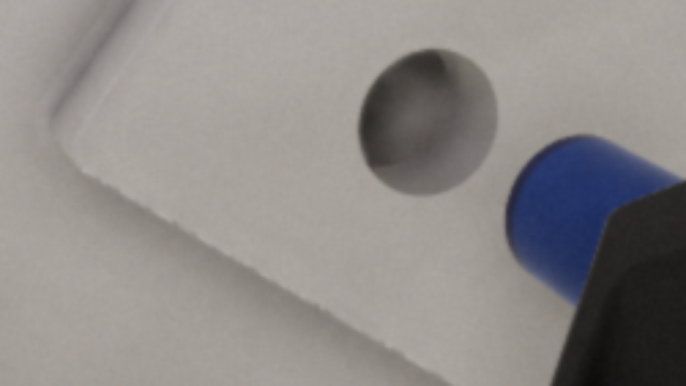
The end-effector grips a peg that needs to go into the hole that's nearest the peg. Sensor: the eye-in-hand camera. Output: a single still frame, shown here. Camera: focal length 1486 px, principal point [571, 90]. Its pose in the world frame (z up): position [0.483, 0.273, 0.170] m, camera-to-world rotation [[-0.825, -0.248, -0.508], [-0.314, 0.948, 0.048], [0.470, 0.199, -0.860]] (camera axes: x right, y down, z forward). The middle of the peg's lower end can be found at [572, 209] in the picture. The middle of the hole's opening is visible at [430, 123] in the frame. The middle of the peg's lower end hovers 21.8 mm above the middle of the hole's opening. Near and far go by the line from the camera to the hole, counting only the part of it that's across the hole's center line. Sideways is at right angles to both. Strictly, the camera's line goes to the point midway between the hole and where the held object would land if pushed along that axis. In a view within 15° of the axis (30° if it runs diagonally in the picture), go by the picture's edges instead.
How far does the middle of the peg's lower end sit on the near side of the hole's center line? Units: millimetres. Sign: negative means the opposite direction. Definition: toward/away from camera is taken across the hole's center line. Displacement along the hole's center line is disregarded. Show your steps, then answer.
Leading end at [572, 209], hole at [430, 123]
Gap along the axis ≈ 21.8 mm
Pushed straight in, it lands at [483, 158]
Its miss has a component of 63.4 px to the far side
Scale that way ≈ 7.78 px/mm
Offset = 63.4 / 7.78 = 8.1 mm
=> -8.1
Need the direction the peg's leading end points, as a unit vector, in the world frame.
[0.00, -0.02, -1.00]
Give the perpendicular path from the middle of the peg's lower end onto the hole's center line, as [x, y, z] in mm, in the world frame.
[7.8, -2.3, 0.0]
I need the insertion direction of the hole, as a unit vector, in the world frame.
[0.00, 0.00, -1.00]
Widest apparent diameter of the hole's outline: 151 px
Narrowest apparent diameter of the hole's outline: 134 px
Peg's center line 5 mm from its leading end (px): [596, 223]
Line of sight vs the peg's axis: 33°
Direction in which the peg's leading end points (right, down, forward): [-0.47, -0.22, 0.86]
